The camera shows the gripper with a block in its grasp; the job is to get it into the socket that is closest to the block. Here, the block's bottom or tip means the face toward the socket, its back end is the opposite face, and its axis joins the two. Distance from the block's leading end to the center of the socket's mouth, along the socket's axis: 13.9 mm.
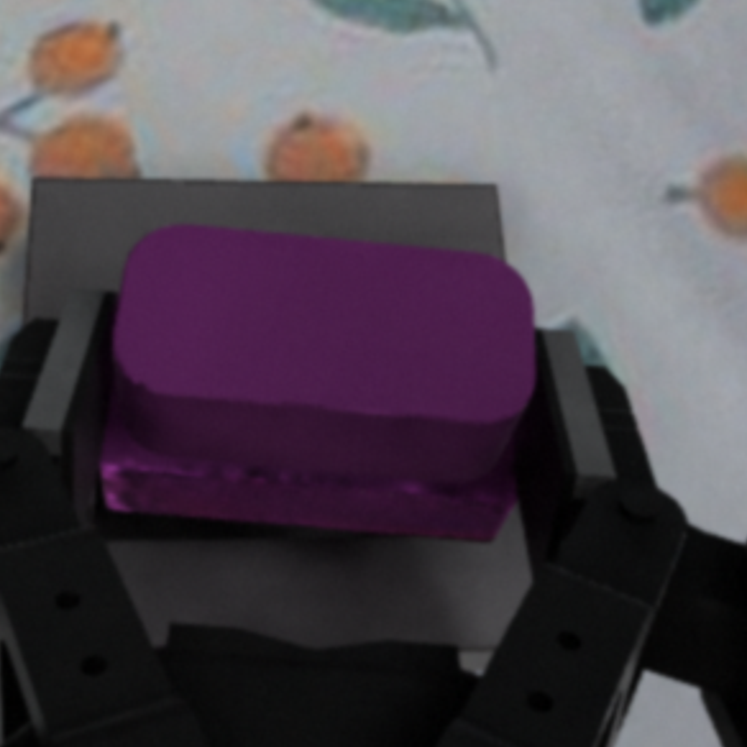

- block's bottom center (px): (307, 435)
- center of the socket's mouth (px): (279, 442)
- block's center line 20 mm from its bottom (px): (316, 383)
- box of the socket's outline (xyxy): [89, 352, 468, 541]
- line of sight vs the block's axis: 24 degrees
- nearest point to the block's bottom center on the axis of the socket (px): (285, 417)
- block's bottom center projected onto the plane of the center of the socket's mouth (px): (299, 458)
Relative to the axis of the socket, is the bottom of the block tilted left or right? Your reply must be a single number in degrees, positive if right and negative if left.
3
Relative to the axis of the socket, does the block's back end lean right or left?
left
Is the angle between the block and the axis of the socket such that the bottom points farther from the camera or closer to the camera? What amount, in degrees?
5 degrees closer
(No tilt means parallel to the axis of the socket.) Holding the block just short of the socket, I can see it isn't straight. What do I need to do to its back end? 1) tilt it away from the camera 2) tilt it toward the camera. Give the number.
2
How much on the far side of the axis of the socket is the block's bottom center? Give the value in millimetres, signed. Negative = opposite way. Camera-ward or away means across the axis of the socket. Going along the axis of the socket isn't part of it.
-1.9
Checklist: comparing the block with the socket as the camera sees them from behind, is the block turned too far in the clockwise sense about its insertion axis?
Yes
